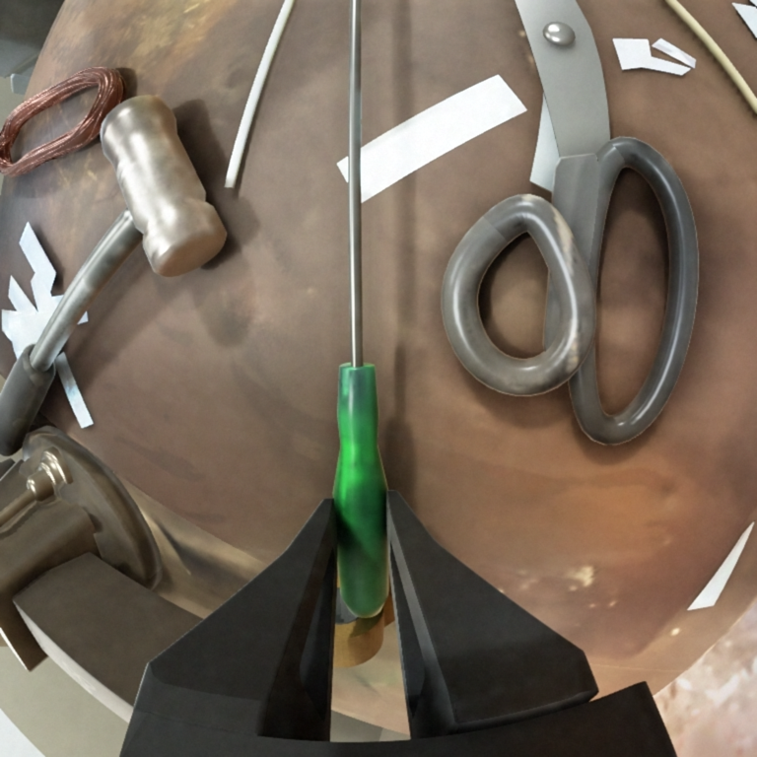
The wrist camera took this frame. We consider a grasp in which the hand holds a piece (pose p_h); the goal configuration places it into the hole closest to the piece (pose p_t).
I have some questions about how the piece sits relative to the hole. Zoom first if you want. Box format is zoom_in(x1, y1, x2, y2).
zoom_in(260, 440, 470, 650)
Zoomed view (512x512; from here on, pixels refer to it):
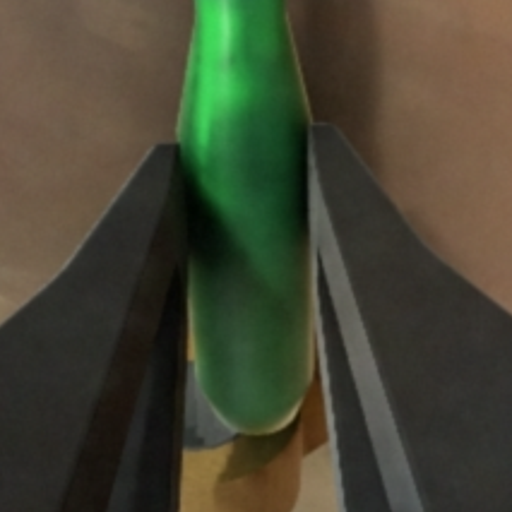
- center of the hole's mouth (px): (194, 404)
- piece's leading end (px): (256, 408)
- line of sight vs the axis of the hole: 41°
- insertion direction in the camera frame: [-0.01, 0.97, 0.26]
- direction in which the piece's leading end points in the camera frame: [0.01, 0.97, 0.26]
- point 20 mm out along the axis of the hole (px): (187, 314)
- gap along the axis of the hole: 1.3 mm
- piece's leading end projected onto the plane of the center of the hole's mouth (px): (256, 413)
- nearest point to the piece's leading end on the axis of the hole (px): (193, 398)

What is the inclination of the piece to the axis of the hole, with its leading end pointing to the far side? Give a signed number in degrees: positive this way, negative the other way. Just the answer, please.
0

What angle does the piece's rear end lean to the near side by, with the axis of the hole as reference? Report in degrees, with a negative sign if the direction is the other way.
0

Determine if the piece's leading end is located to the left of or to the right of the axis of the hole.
right

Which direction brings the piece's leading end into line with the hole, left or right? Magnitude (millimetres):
left, 9.4 mm

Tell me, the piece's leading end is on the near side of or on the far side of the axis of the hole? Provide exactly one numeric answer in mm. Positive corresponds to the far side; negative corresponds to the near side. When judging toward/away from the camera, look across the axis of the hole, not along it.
-2.4
